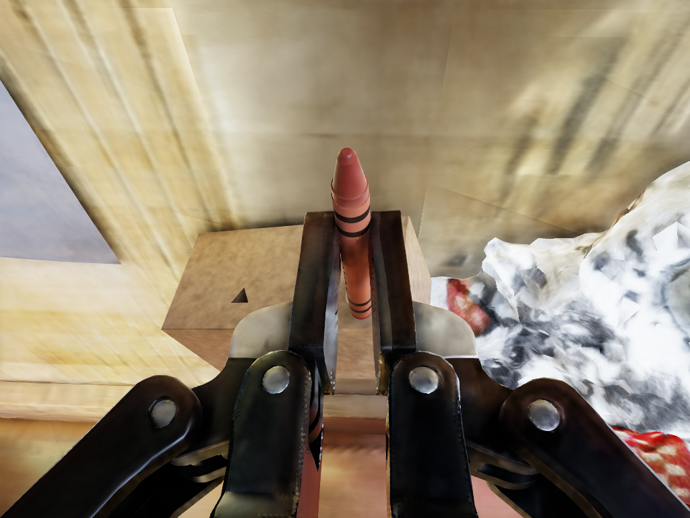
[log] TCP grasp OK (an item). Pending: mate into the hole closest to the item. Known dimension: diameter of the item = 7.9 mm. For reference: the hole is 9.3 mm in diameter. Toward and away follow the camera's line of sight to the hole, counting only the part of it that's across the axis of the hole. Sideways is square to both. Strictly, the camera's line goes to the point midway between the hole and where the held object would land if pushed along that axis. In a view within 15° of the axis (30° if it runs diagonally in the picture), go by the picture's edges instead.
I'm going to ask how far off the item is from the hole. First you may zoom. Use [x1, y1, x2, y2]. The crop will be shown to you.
[300, 250, 420, 370]
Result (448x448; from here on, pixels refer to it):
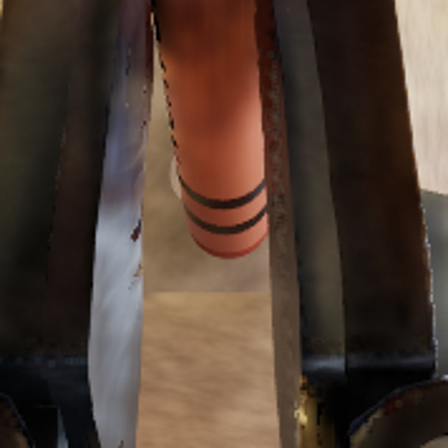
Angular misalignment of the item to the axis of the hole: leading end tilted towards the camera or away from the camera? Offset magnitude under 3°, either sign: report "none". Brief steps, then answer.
Leading end at (229, 221)
30 mm back along its center line: (217, 92)
If it were straight, that would be at (117, 43)
The difference has a component of 81.5 px towards the camera
At about 10.06 px/mm, that's 81.5 / 10.06 = 8.1 mm
Its rear end leans asin(8.1 / 30) = 16° that way, so its leading end points away from the camera
Answer: away
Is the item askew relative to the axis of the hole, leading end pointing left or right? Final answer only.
left
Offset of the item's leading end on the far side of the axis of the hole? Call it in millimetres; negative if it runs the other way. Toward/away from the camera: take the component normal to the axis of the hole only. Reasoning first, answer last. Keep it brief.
Leading end at (229, 221), hole at (216, 165)
Gap along the axis ≈ 3.5 mm
Pushed straight in, it lands at (240, 239)
Its miss has a component of 75.2 px towards the camera
Scale that way ≈ 8.8 px/mm
Offset = 75.2 / 8.8 = 8.5 mm
Answer: -8.5
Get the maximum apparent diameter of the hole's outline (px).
97
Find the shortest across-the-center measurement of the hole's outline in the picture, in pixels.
79
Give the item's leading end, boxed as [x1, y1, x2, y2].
[188, 183, 269, 260]
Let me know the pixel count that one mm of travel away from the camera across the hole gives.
8.5
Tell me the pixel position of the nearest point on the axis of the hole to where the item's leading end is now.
(205, 147)
